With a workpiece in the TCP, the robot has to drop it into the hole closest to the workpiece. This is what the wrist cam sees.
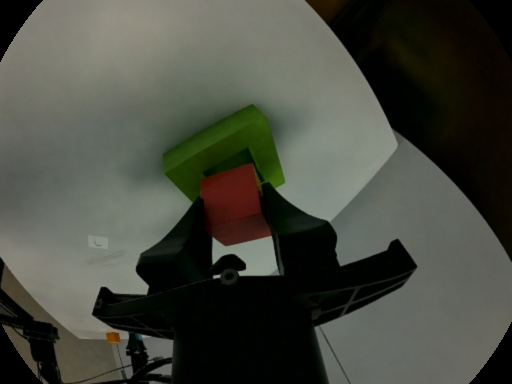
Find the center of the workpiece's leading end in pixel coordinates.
[235, 186]
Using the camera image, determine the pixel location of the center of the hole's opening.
[234, 177]
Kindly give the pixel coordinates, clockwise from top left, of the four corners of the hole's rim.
[198, 174], [250, 145], [265, 180], [222, 204]
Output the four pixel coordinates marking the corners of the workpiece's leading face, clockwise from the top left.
[200, 178], [252, 162], [265, 192], [222, 204]
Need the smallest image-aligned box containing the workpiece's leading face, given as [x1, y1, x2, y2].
[200, 162, 265, 204]
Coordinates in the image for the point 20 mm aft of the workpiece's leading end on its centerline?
[237, 207]
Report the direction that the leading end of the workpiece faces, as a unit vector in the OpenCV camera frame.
[-0.15, -0.81, 0.57]
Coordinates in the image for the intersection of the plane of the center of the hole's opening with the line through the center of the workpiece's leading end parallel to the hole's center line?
[231, 178]
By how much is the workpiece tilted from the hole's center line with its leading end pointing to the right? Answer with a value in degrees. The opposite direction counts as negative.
16
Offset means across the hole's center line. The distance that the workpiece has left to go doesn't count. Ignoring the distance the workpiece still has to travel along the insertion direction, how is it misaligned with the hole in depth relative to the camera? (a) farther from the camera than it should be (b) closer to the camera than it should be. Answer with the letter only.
b
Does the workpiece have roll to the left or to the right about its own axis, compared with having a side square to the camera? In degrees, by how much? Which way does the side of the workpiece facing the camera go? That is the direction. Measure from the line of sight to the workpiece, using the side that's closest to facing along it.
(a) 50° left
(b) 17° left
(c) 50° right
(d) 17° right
b
